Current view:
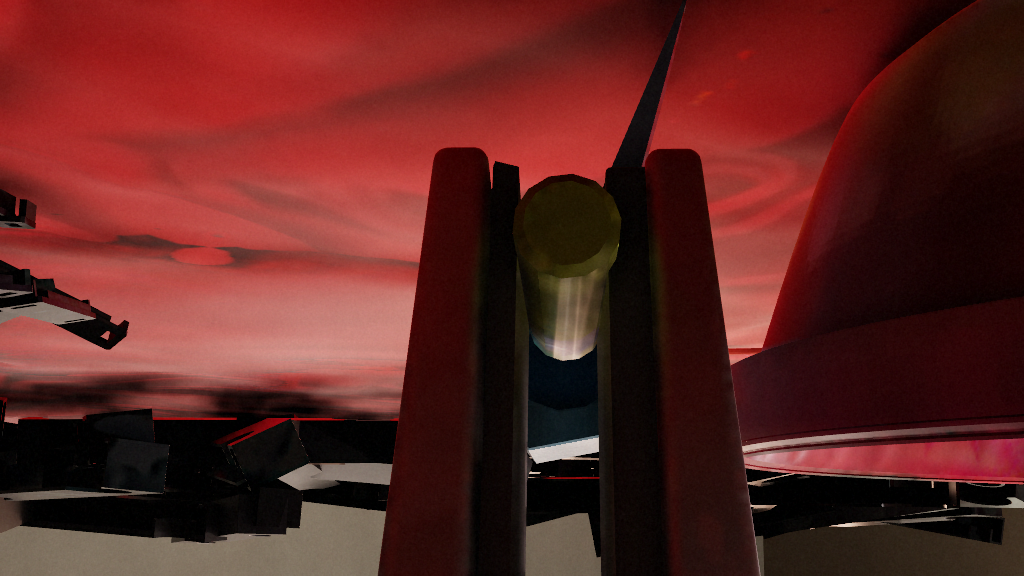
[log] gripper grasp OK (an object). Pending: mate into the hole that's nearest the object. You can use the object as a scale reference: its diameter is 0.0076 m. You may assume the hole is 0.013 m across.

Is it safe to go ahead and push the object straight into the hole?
Yes. It's lined up and straight, so push it straight in.
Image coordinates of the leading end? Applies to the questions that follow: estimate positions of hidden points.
(566, 324)
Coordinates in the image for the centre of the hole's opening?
(564, 346)
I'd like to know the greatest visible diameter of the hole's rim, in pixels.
126 px
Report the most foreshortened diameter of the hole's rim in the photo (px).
122 px
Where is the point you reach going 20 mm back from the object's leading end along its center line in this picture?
(566, 279)
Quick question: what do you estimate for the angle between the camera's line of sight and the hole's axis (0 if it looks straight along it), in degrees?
8 degrees
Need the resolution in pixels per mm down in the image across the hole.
9.6
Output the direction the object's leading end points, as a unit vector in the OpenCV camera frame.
[0.05, 0.22, 0.97]
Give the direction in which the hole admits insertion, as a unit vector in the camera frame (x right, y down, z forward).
[0.05, 0.20, 0.98]
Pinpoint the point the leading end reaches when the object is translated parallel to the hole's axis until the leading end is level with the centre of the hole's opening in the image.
(566, 328)
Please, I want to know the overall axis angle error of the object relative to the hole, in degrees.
1 degree
